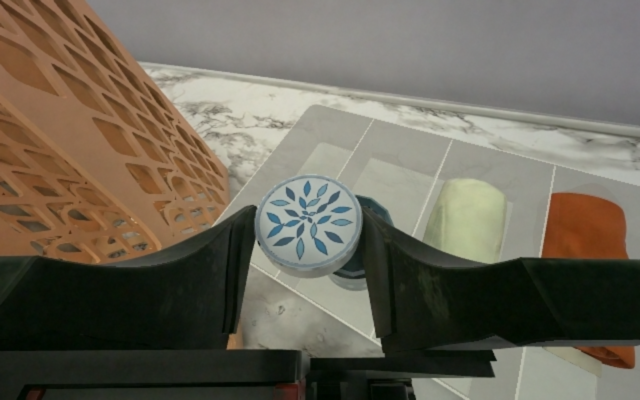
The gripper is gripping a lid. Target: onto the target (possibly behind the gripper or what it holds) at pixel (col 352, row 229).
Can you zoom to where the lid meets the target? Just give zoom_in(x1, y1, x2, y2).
zoom_in(220, 150, 470, 400)
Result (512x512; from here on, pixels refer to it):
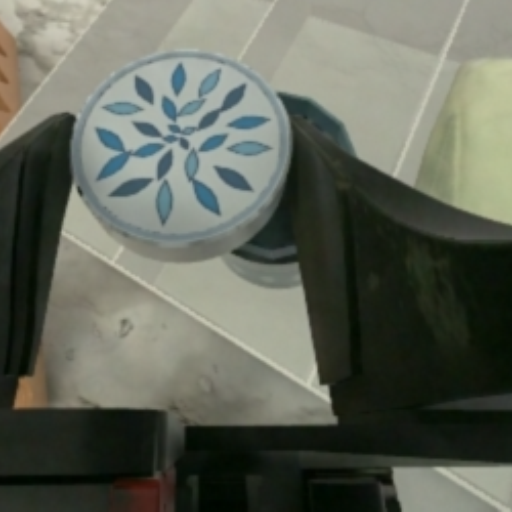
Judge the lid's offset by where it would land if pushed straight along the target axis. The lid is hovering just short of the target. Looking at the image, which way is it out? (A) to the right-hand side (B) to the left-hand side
B
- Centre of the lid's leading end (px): (184, 159)
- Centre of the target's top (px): (270, 162)
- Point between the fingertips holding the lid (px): (181, 106)
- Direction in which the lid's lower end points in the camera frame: [0.05, 0.54, 0.84]
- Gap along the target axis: 14.3 mm
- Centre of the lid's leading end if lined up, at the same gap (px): (269, 145)
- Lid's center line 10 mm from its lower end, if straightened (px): (178, 145)
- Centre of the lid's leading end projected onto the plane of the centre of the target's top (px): (192, 175)
